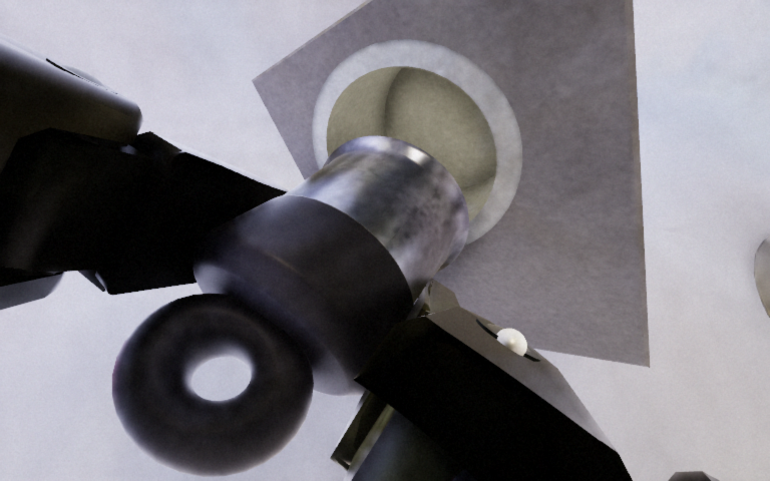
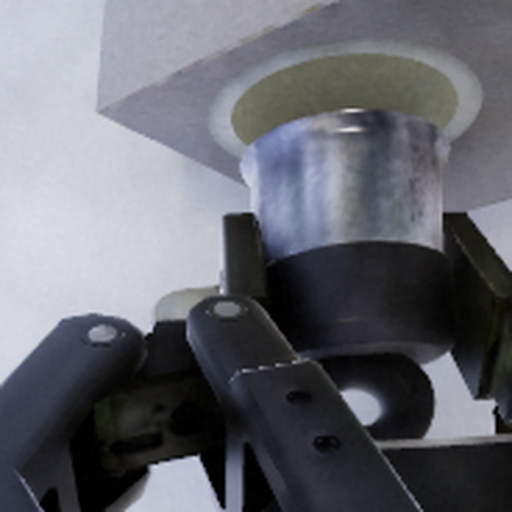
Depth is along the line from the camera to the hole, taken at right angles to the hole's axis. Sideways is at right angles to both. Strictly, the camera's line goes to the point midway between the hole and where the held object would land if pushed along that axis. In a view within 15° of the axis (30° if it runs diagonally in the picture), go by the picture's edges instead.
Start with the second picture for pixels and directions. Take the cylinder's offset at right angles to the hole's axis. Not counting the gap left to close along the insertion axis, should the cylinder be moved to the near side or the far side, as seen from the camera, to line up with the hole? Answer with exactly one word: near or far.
near
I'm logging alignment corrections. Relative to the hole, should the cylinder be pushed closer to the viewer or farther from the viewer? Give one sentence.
It should be pushed closer to the viewer.
